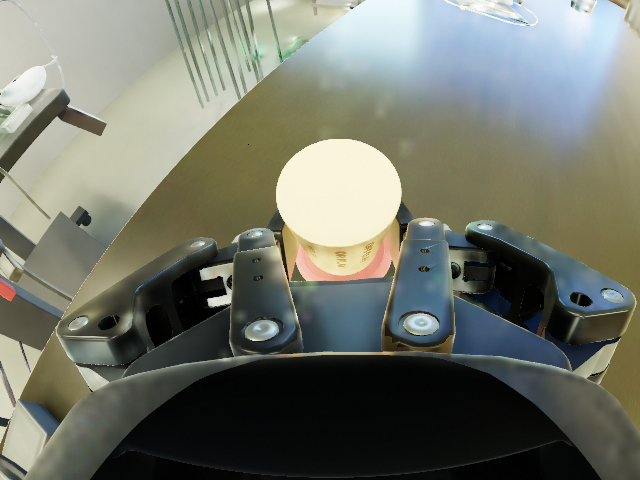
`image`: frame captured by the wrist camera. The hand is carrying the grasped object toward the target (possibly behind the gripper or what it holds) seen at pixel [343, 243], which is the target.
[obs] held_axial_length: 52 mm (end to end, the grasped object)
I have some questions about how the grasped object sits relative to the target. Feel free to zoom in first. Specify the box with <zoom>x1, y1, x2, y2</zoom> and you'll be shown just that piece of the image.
<zoom>170, 100, 400, 330</zoom>
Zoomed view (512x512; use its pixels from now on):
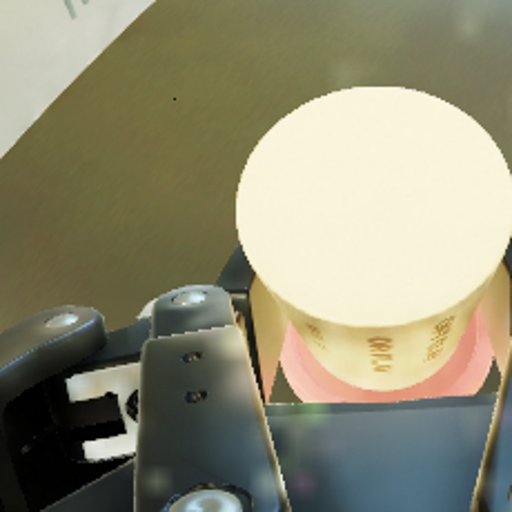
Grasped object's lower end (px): x=383, y=312
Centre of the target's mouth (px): x=385, y=319
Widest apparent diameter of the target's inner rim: 189 px
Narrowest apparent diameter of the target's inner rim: 164 px
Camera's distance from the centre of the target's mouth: 17.2 cm
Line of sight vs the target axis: 30°
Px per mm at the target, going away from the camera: 3.6
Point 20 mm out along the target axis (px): x=383, y=274
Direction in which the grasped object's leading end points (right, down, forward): [0.09, 0.37, 0.93]
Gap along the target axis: 8 mm
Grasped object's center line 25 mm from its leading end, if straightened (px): x=379, y=248
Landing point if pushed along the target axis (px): x=384, y=329
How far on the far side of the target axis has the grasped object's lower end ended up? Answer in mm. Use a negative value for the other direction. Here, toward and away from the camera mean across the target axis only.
-3
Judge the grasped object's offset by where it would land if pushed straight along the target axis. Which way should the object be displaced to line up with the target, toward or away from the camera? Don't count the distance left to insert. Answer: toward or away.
away
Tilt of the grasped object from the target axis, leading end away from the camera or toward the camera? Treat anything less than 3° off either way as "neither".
Away
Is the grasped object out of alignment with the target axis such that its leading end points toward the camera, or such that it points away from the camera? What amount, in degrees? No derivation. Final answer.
9° away
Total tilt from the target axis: 9°
